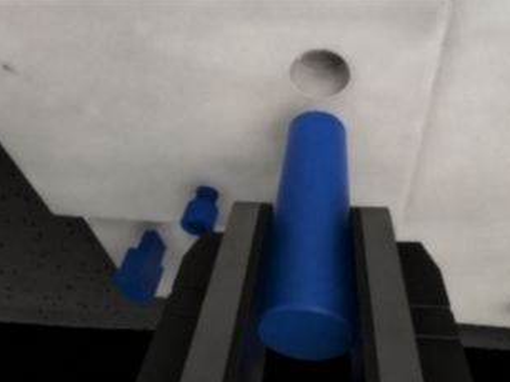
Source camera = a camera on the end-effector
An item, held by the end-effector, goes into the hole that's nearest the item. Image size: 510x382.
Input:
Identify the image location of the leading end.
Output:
(316, 133)
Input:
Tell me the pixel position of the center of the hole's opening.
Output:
(319, 75)
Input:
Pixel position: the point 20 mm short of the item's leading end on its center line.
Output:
(313, 191)
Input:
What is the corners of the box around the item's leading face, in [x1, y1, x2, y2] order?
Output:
[287, 109, 346, 156]
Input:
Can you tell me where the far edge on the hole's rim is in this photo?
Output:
(317, 98)
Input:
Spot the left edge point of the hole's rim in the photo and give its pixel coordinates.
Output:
(289, 73)
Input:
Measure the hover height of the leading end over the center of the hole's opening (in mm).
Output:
14.3
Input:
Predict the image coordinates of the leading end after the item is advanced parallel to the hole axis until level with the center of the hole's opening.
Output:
(318, 98)
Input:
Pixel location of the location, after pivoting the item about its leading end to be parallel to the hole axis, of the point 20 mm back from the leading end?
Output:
(313, 198)
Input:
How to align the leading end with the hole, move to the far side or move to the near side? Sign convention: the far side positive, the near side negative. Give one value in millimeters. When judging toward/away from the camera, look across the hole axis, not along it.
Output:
-8.7
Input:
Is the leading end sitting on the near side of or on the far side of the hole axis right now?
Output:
far side
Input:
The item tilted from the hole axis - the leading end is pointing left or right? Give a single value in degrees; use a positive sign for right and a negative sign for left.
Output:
0
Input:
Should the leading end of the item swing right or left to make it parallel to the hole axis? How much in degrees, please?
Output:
0°
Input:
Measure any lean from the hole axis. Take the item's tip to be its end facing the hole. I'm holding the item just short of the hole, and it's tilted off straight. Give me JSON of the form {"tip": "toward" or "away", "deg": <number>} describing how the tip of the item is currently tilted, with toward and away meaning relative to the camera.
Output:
{"tip": "away", "deg": 7}
